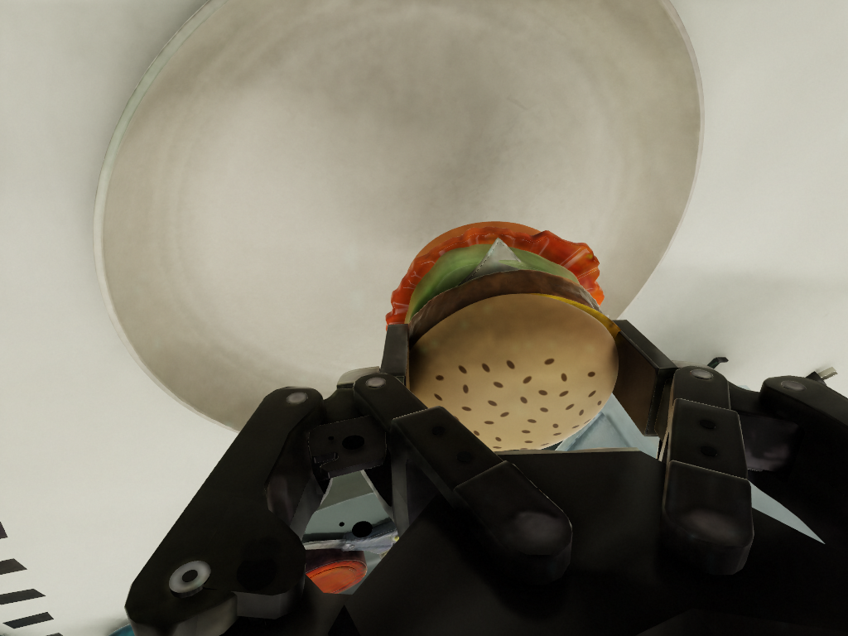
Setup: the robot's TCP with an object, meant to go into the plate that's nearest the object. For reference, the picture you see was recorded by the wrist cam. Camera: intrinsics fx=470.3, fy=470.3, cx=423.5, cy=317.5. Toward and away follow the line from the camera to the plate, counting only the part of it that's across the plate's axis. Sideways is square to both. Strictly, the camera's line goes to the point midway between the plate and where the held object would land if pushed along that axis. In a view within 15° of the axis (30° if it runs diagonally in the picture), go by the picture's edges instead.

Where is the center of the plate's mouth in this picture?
(440, 283)

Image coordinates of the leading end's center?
(489, 293)

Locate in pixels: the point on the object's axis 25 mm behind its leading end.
(498, 336)

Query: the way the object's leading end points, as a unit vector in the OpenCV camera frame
[-0.02, -0.67, 0.74]

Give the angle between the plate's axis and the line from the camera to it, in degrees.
45

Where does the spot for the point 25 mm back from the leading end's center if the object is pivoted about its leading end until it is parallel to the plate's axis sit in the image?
(517, 337)

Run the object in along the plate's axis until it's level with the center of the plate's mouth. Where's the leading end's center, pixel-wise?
(471, 264)

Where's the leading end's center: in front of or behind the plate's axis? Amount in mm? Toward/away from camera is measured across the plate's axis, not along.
0.4 mm in front

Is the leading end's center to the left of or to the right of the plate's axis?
Right

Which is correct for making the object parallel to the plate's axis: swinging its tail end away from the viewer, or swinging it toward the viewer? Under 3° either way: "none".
Away

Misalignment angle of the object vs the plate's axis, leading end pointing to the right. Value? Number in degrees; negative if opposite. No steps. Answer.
14

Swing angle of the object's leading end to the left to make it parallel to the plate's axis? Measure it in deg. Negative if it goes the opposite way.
14

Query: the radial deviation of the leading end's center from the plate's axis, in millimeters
16.0
